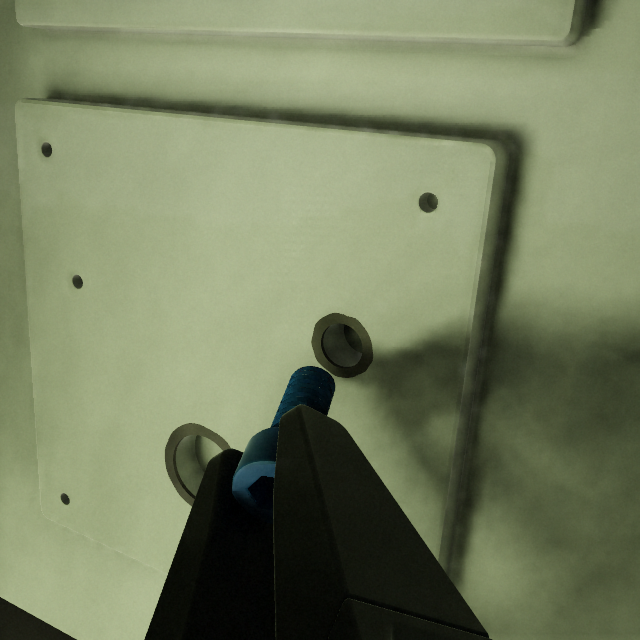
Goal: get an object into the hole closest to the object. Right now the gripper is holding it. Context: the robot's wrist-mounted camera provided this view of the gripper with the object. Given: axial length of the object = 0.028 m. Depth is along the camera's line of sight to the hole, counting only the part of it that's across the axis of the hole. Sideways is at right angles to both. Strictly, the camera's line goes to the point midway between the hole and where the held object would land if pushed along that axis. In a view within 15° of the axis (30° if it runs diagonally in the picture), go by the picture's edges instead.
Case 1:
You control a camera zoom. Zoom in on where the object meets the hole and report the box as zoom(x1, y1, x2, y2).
zoom(240, 300, 380, 440)
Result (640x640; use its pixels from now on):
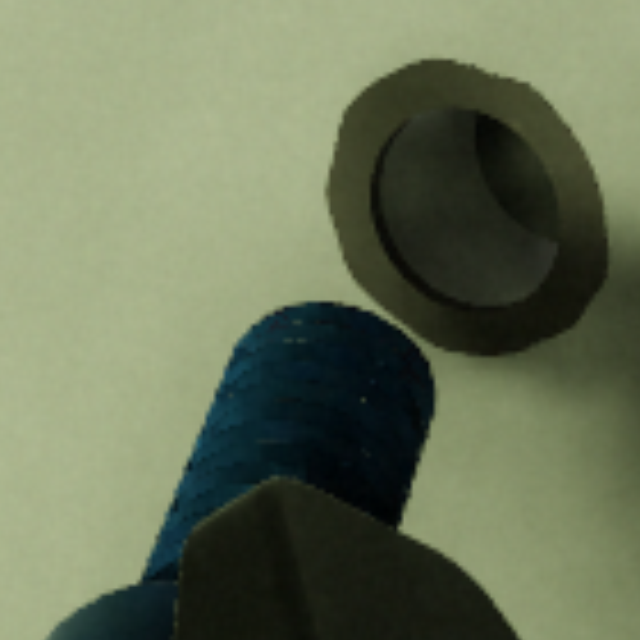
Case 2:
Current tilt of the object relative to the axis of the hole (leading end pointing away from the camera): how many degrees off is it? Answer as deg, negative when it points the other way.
4
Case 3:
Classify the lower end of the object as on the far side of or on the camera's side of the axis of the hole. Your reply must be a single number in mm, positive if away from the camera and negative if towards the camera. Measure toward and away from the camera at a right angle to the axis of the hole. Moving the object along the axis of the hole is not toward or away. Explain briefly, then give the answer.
Leading end at [334, 381], hole at [463, 210]
Gap along the axis ≈ 9.0 mm
Pushed straight in, it lands at [437, 312]
Its miss has a component of 77.2 px away from the camera
Scale that way ≈ 20.29 px/mm
Offset = 77.2 / 20.29 = 3.8 mm
=> 3.8
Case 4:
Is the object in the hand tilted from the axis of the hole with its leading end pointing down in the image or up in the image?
up
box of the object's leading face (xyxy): [232, 294, 437, 465]
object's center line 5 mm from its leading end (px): [307, 457]
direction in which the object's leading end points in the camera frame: [0.20, -0.50, 0.84]
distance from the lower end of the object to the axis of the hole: 4.8 mm
